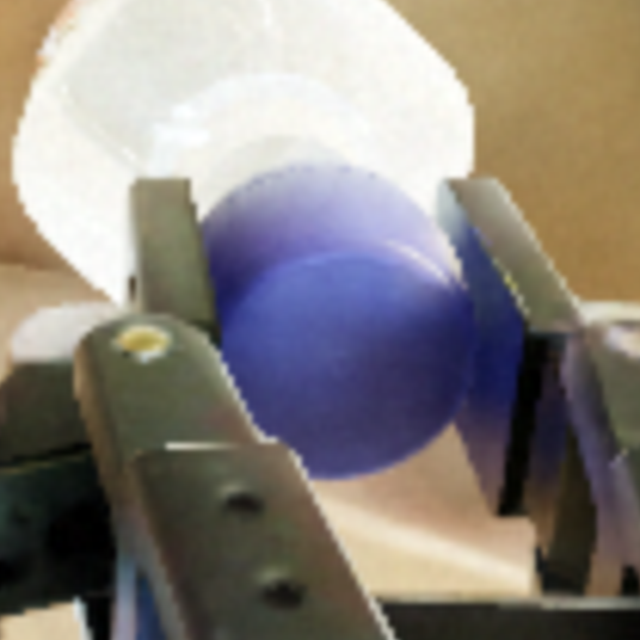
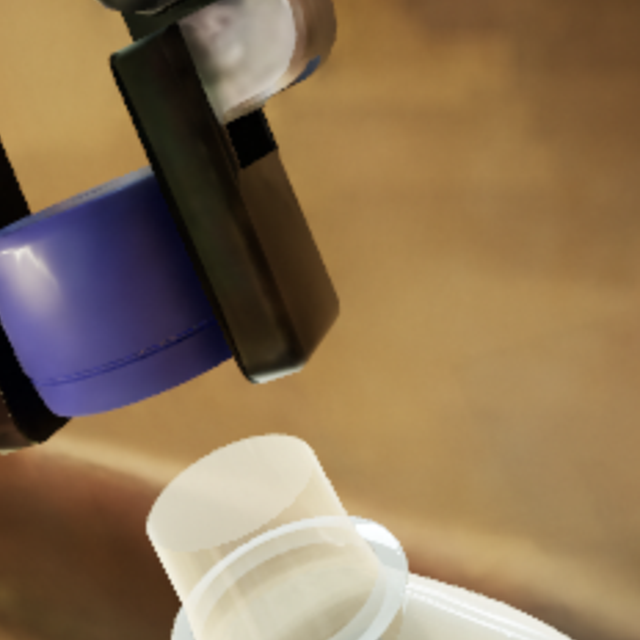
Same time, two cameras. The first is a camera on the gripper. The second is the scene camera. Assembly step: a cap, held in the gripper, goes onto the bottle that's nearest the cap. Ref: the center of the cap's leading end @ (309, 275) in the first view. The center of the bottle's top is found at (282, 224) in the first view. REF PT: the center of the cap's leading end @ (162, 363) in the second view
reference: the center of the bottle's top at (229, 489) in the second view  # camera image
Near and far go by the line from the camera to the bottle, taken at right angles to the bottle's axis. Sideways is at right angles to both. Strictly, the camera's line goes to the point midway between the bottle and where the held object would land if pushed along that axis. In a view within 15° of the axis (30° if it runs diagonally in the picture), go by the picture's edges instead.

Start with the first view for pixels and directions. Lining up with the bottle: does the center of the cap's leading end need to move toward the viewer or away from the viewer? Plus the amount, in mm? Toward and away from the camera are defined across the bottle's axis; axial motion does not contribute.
toward, 1.7 mm
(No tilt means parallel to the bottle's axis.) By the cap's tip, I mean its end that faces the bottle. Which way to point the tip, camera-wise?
Away from the camera.
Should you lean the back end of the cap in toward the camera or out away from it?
toward
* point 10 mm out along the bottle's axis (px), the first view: (292, 243)
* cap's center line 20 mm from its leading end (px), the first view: (337, 358)
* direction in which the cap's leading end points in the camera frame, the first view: [-0.01, -0.38, 0.92]
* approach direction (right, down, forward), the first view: [0.00, -0.22, 0.97]
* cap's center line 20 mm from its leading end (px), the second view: (94, 209)
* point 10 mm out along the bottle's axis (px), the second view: (195, 425)
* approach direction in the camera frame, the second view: [0.41, 0.83, 0.37]
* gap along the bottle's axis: 18.5 mm
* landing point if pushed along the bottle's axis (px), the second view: (225, 484)
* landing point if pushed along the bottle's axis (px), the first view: (288, 235)
